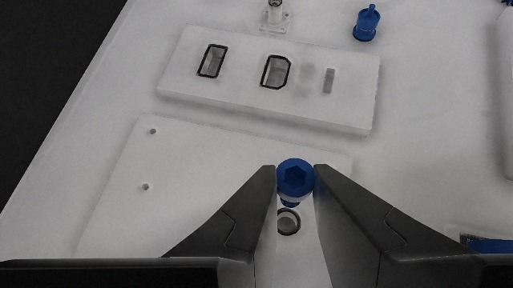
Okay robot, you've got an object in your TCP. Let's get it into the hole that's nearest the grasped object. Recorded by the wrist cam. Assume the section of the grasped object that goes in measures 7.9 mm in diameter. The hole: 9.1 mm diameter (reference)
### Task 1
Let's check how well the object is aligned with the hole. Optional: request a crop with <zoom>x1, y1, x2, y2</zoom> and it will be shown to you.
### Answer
<zoom>240, 160, 350, 270</zoom>
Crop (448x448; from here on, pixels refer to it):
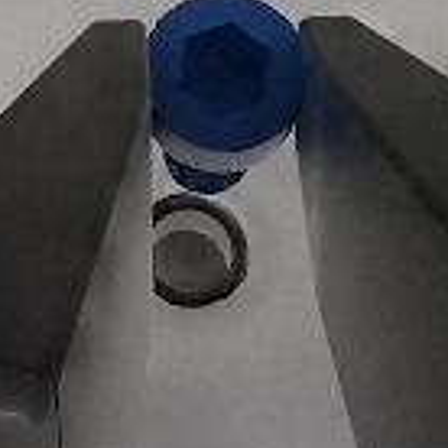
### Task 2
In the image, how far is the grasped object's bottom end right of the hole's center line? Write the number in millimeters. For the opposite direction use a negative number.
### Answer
0.2
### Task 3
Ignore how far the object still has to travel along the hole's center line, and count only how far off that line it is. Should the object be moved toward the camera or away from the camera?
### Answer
toward the camera
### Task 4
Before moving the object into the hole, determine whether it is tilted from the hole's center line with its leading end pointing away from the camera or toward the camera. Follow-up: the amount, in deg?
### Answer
away, 6°
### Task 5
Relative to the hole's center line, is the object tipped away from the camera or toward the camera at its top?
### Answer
toward
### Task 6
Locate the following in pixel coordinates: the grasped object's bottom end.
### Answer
[206, 152]
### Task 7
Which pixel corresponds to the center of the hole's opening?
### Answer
[189, 249]
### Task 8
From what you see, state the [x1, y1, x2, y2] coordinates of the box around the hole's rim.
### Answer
[147, 208, 231, 292]
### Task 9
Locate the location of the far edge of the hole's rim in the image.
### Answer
[195, 208]
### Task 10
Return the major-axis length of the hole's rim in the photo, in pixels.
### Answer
86 px
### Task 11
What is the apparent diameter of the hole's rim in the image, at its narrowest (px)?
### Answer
82 px
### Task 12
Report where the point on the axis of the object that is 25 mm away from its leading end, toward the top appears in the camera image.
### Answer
[222, 78]
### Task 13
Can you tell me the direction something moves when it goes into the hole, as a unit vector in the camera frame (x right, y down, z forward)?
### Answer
[0.04, 0.46, 0.89]
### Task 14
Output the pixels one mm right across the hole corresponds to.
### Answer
9.2
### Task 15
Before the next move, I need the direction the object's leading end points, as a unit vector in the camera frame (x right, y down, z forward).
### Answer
[0.04, 0.37, 0.93]
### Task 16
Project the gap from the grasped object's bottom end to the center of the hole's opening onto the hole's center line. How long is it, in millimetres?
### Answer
Can't tell exactly when looking along the axis: about 14 to 31 mm. A side view would help.
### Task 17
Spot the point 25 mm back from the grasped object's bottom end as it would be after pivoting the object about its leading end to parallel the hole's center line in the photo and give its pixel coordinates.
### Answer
[223, 47]
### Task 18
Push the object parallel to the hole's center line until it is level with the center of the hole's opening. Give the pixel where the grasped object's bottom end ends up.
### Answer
[193, 235]
